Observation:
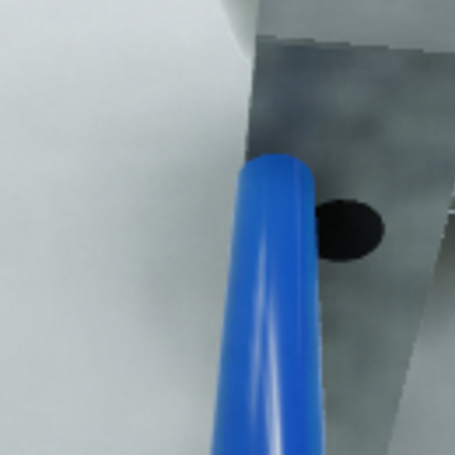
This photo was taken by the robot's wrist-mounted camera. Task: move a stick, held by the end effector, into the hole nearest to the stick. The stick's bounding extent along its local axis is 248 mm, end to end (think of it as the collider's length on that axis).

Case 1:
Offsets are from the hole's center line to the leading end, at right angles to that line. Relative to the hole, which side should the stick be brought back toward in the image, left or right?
Right
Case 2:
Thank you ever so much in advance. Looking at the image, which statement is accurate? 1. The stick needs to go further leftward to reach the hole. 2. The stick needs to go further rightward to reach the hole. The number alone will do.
2
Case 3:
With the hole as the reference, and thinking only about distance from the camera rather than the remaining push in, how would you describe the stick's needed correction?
Further from the camera
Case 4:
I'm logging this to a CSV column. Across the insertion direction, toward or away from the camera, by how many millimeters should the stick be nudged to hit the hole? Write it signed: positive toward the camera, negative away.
-9
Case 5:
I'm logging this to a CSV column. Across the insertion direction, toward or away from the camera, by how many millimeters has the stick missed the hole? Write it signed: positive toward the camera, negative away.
9
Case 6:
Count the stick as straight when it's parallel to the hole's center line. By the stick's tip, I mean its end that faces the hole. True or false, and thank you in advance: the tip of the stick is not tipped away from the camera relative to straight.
True
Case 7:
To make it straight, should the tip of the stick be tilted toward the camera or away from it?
The tip should be tilted 5° away from the camera.
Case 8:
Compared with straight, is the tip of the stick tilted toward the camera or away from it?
The tip is tilted 5° toward the camera.
